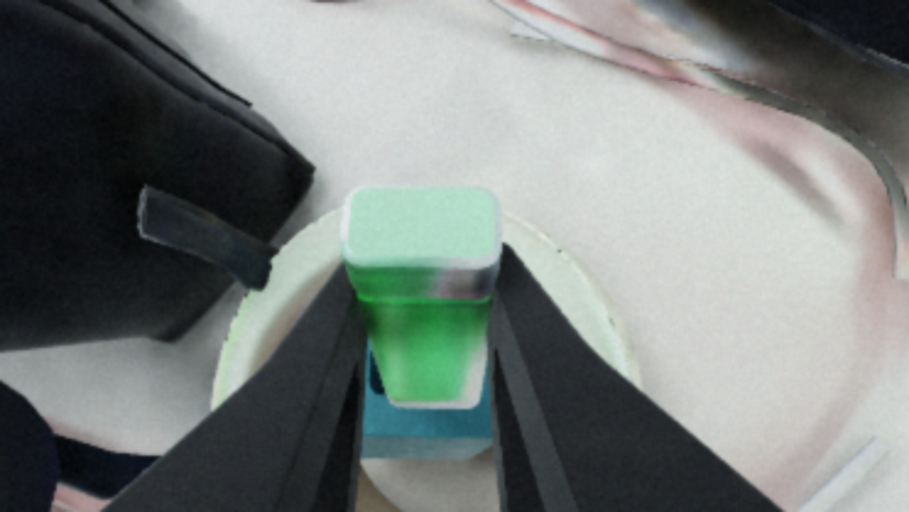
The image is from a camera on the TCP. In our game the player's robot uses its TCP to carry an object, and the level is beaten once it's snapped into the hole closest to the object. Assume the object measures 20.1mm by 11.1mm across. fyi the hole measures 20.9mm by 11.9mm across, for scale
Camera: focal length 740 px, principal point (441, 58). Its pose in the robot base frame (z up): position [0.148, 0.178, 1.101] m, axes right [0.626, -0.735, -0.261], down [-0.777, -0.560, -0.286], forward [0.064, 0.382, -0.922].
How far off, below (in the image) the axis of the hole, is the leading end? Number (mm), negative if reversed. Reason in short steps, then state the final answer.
Leading end at (434, 381), hole at (411, 369)
Gap along the axis ≈ 20.2 mm
Pushed straight in, it lands at (415, 400)
Its miss has a component of 31.0 px toward the bottom of the picture
Scale that way ≈ 4.43 px/mm
Offset = 31.0 / 4.43 = 7.0 mm
Final answer: 7.0

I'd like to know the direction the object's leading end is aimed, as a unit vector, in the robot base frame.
[-0.39, -0.02, -0.92]

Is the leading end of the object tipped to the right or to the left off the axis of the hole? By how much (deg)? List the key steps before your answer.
Leading end at (434, 381)
50 mm back along its center line: (428, 312)
If it were straight, that would be at (502, 311)
The difference has a component of 72.0 px to the left
At about 5.94 px/mm, that's 72.0 / 5.94 = 12.1 mm
Its rear end leans asin(12.1 / 50) = 14° that way, so its leading end points to the right
Final answer: Right, 14°

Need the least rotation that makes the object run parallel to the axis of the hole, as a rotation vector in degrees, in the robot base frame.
[9, 10, -4]

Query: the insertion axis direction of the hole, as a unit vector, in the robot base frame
[-0.54, 0.15, -0.83]

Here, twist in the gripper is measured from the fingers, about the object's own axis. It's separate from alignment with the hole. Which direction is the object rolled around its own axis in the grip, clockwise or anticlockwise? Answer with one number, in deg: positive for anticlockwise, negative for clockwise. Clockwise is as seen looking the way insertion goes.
-2

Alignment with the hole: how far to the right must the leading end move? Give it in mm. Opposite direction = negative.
-1.1
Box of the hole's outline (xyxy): [368, 342, 454, 396]
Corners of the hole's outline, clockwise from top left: (370, 342), (452, 345), (454, 396), (368, 394)
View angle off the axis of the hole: 17°
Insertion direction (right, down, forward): [-0.23, 0.57, 0.79]
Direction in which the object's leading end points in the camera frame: [0.01, 0.58, 0.82]
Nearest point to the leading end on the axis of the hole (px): (430, 347)
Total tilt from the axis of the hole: 14°
